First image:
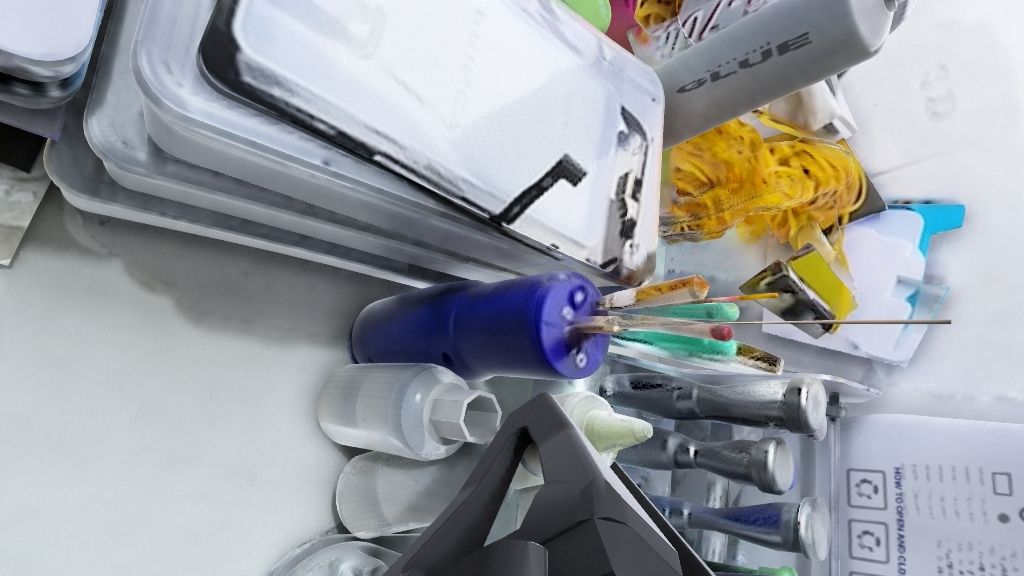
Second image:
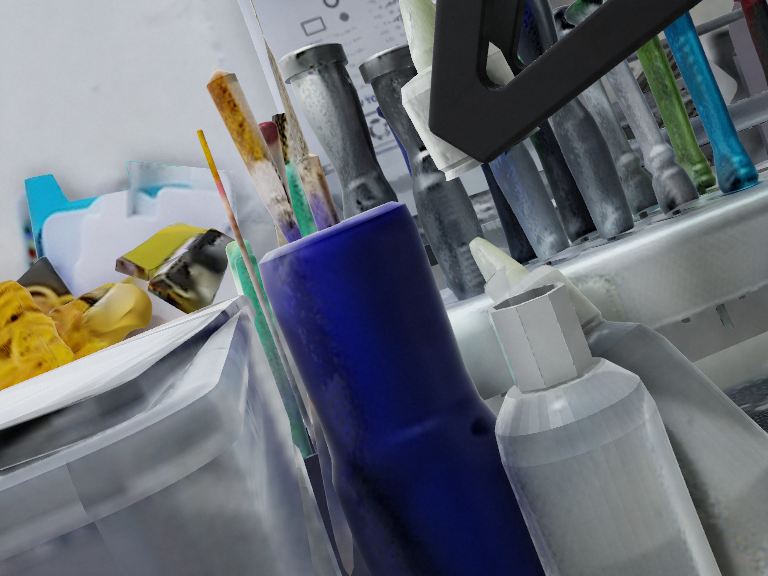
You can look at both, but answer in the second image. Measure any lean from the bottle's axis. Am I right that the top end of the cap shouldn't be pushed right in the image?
No
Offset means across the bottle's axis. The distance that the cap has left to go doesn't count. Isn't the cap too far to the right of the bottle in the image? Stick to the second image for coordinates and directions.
Yes
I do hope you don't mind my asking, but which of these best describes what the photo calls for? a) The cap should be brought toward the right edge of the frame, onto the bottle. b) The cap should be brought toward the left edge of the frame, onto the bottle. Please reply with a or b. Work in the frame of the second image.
b
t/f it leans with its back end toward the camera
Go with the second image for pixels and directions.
true
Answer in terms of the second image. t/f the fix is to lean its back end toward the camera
false
